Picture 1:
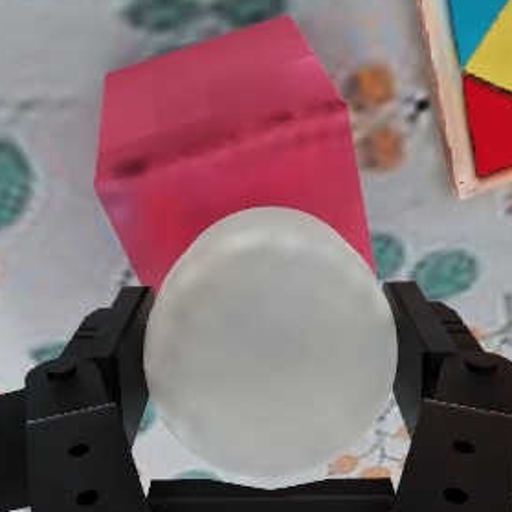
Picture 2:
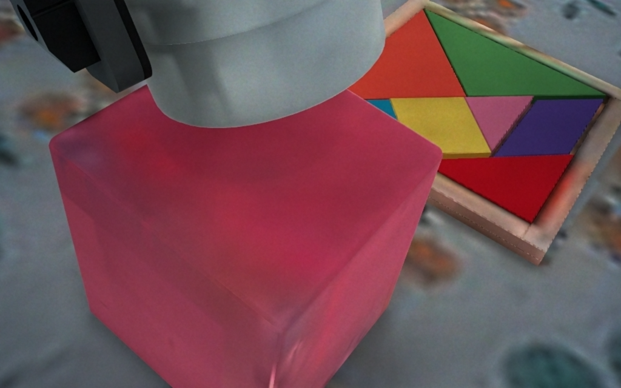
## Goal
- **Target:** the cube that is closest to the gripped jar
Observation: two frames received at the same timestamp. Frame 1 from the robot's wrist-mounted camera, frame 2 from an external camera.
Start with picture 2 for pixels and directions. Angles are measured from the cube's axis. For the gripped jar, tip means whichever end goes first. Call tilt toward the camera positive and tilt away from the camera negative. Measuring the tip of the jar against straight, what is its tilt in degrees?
+13°
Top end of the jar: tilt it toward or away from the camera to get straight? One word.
toward
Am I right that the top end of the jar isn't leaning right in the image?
Yes
